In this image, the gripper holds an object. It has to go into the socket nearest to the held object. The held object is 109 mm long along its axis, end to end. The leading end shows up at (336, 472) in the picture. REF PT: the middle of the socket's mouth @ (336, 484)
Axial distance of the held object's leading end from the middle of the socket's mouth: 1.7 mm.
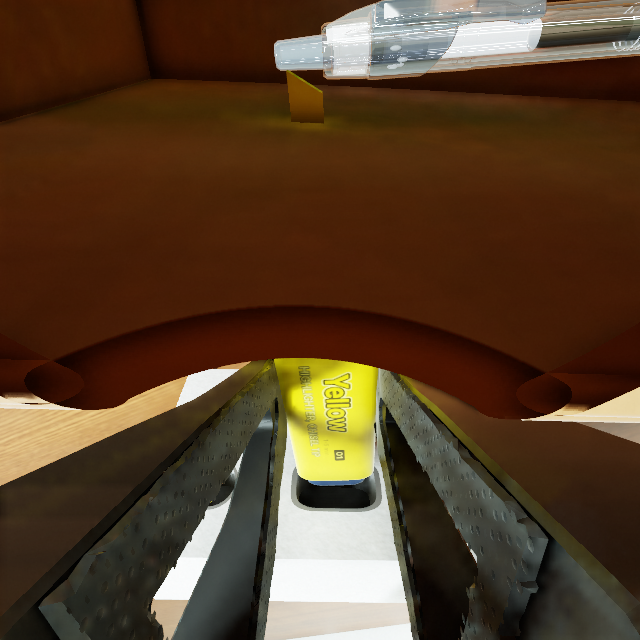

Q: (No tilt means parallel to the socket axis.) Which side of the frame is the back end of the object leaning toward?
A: Left

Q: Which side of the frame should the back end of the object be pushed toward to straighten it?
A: Right

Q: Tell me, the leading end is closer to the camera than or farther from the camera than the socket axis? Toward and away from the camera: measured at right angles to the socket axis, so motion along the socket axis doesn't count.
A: farther
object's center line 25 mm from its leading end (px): (332, 427)
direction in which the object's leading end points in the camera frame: [0.07, 0.78, 0.62]
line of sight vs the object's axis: 28 degrees
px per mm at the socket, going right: 3.1
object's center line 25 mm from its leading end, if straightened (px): (339, 428)
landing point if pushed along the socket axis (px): (335, 475)
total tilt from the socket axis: 4 degrees
